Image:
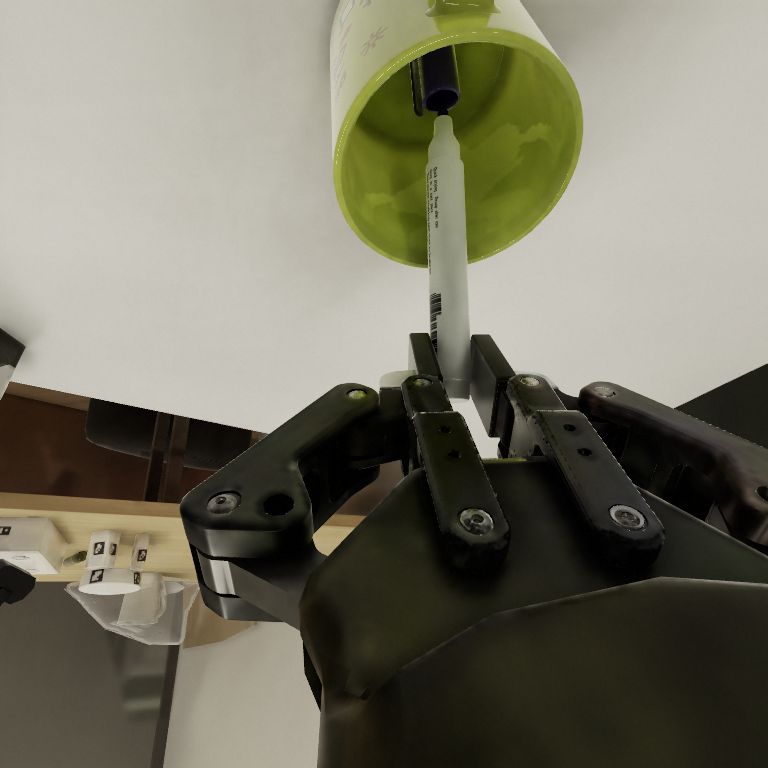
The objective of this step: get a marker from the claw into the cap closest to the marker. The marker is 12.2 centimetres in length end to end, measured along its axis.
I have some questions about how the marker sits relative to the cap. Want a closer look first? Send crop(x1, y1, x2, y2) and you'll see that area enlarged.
crop(380, 70, 480, 170)
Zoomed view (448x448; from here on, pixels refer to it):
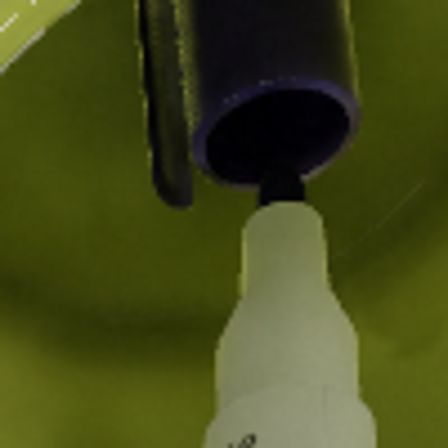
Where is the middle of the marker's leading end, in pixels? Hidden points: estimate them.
[280, 159]
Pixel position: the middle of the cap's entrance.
[276, 138]
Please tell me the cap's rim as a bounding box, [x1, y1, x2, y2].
[204, 88, 349, 185]
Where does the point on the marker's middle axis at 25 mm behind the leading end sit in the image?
[288, 404]
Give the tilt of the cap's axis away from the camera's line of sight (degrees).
57°
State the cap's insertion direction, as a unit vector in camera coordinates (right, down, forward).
[-0.11, -0.99, 0.05]
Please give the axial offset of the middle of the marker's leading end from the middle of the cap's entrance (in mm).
2.1 mm
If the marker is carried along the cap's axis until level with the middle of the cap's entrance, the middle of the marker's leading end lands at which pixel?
[277, 136]
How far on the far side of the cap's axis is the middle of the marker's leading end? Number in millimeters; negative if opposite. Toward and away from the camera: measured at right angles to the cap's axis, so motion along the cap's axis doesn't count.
-0.2
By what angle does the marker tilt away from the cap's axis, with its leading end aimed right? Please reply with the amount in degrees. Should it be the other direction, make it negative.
5
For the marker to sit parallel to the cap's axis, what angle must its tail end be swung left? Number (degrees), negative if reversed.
-5
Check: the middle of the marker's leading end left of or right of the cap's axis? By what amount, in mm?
Right, 0.1 mm
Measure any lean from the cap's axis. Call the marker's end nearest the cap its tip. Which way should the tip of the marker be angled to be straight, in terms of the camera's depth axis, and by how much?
Toward the camera, 9°
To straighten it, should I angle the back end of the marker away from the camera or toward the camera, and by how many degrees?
Away from the camera, 9 degrees
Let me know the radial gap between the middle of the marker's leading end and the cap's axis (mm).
0.2 mm
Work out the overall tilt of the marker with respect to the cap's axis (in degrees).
10°
